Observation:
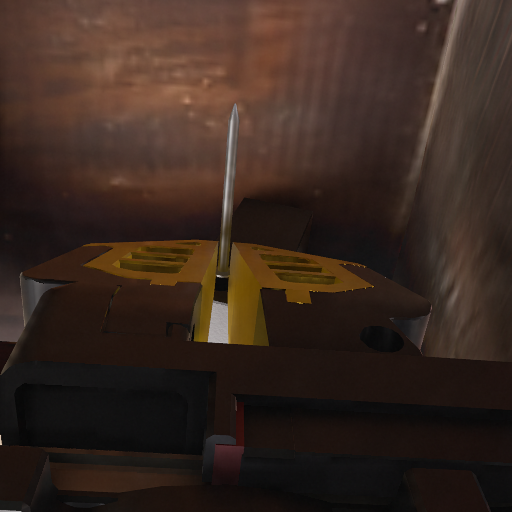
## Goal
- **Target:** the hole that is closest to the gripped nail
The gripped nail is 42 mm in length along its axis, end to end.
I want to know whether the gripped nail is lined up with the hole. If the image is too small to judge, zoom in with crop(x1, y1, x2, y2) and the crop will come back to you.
crop(70, 140, 300, 370)
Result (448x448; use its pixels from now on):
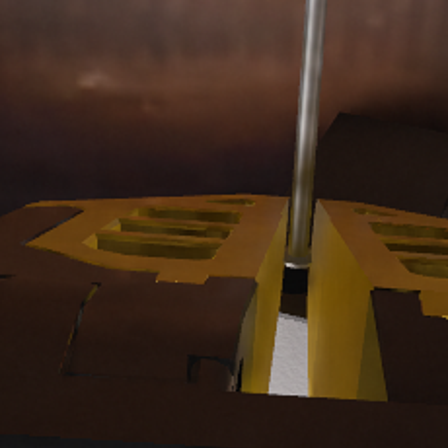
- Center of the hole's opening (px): [292, 280]
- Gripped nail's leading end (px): [297, 258]
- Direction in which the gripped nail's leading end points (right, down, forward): [-0.09, 0.89, 0.45]
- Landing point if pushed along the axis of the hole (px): [294, 305]
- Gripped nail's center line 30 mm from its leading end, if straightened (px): [312, 42]
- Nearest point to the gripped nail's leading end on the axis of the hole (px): [295, 234]

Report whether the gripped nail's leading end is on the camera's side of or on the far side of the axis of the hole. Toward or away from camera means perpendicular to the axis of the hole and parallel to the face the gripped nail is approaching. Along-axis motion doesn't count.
Camera's side

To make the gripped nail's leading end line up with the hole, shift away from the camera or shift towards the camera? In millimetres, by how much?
Away, 5.6 mm

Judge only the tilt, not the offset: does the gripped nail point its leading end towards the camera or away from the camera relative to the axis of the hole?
Towards
